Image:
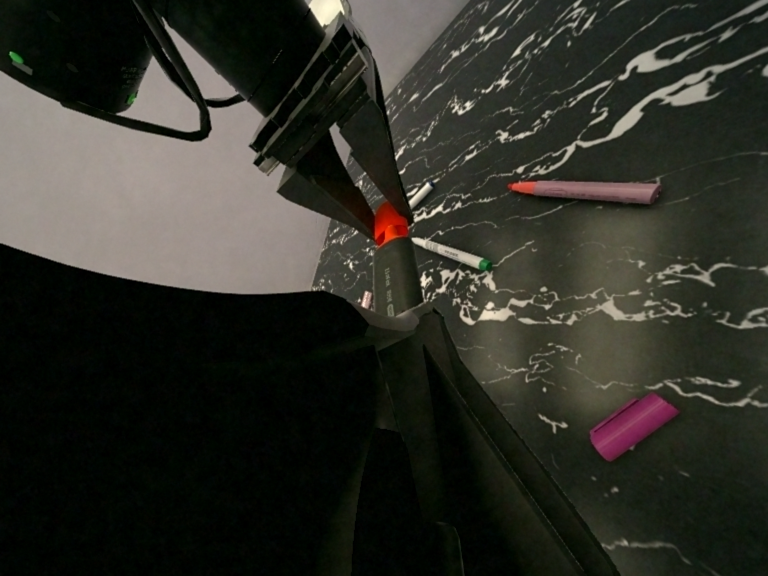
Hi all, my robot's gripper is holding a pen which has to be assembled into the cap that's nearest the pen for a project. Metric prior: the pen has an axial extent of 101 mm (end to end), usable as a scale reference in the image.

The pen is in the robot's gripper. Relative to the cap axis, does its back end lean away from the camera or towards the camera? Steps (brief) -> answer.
Leading end at [390, 225]
50 mm back along its center line: [395, 279]
If it were straight, that would be at [396, 286]
The difference has a component of 6.6 px towards the camera
At about 1.04 px/mm, that's 6.6 / 1.04 = 6.3 mm
Its back end leans asin(6.3 / 50) = 7° that way, so its leading end points away from the camera
=> towards
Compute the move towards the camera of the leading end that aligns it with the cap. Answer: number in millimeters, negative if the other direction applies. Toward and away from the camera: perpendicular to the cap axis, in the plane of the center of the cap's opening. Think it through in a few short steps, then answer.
Leading end at [390, 225], cap at [391, 237]
Gap along the axis ≈ 1.2 mm
Pushed straight in, it lands at [390, 224]
Its miss has a component of 12.5 px towards the camera
Scale that way ≈ 1.08 px/mm
Offset = 12.5 / 1.08 = 11.6 mm
=> -11.6
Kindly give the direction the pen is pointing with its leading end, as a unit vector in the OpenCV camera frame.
[-0.04, -0.75, 0.66]
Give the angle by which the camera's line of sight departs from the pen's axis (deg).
34°
